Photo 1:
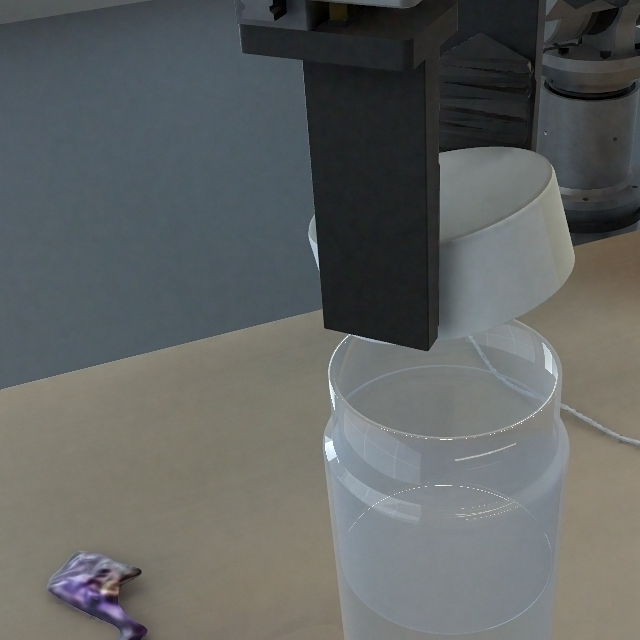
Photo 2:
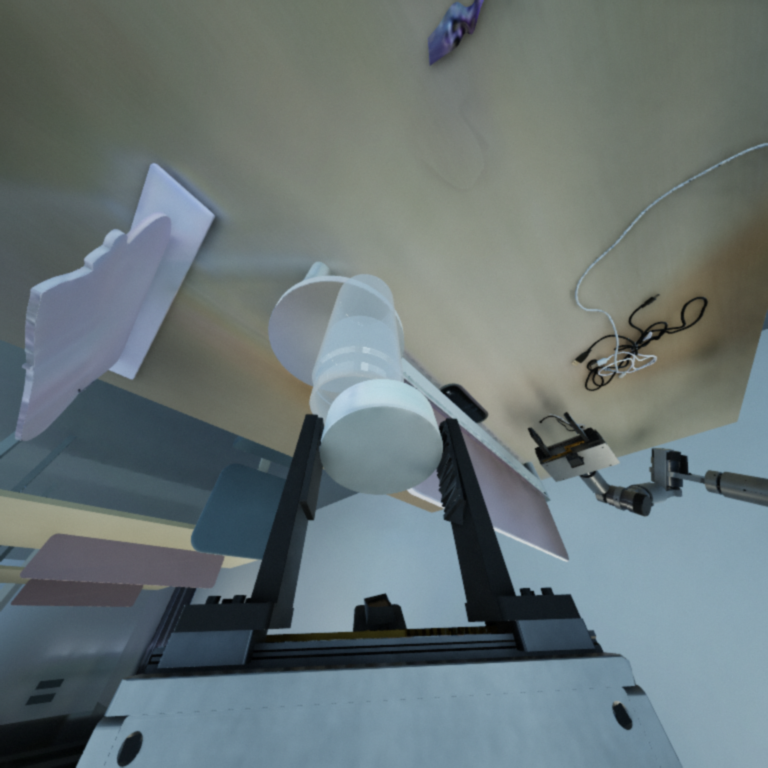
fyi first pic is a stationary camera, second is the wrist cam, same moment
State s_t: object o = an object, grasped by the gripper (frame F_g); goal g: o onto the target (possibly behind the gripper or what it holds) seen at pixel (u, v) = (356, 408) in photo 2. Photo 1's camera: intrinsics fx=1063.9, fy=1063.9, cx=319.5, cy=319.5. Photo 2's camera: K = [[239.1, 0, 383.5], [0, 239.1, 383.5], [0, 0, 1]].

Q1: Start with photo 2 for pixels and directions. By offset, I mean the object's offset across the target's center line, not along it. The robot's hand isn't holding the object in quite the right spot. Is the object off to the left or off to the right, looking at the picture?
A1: It's off to the right.
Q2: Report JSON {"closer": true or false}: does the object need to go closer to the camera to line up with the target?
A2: {"closer": false}
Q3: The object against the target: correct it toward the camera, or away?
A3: away
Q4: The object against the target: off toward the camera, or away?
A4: toward the camera
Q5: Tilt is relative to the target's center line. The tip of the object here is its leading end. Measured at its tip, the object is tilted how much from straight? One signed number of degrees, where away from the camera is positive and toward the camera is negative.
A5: +14.7°
